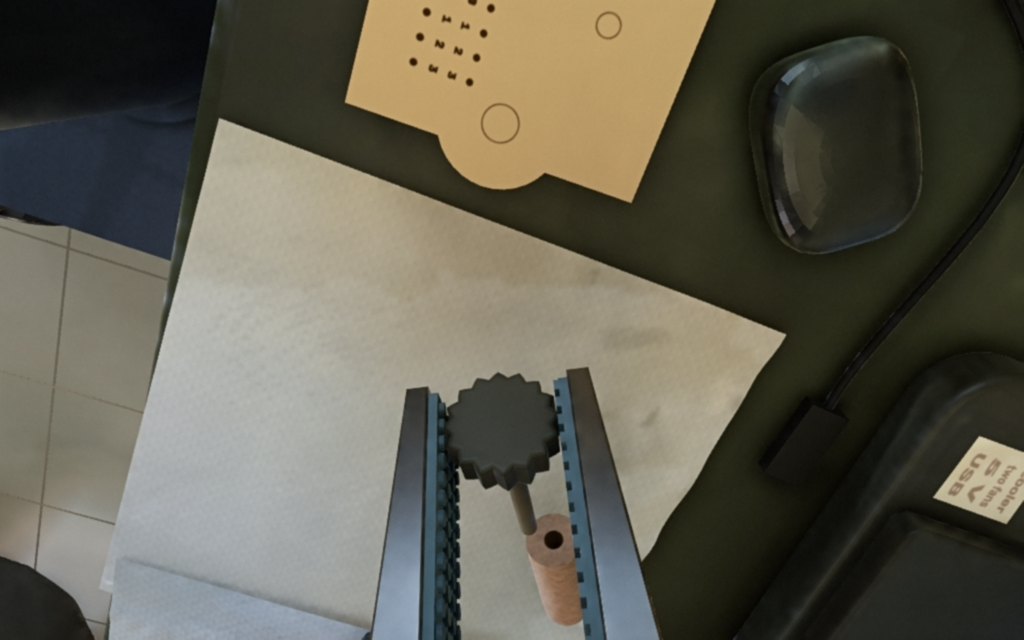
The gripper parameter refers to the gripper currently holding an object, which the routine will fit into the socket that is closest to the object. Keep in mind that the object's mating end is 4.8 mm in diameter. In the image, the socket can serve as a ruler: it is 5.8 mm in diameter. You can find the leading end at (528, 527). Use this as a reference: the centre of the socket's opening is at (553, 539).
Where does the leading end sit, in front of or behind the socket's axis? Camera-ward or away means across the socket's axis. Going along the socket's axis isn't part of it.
In front
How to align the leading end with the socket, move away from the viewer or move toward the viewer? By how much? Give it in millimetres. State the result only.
5.3 mm away
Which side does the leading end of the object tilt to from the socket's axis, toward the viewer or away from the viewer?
Away
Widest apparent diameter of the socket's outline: 19 px
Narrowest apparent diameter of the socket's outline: 18 px
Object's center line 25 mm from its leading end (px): (518, 490)
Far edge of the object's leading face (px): (527, 519)
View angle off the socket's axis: 23°
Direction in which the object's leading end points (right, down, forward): [0.12, 0.62, 0.78]
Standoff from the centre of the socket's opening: 24.4 mm
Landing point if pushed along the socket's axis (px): (537, 561)
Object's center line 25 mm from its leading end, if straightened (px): (517, 486)
